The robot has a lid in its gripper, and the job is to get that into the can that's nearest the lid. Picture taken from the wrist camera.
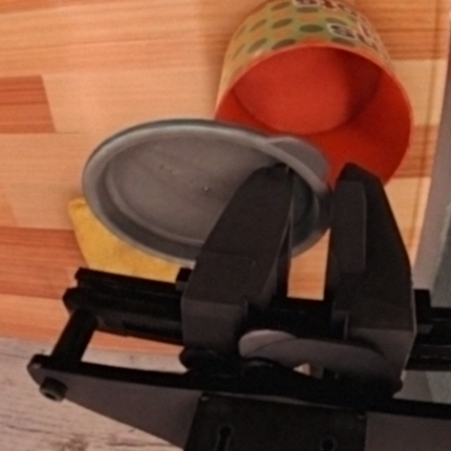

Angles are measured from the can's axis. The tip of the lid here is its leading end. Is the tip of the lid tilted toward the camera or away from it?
toward

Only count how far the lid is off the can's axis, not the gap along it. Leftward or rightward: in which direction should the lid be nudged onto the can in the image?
Rightward

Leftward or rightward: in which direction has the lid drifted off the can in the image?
Leftward

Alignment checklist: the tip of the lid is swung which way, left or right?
right

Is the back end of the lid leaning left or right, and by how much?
Left, 2°
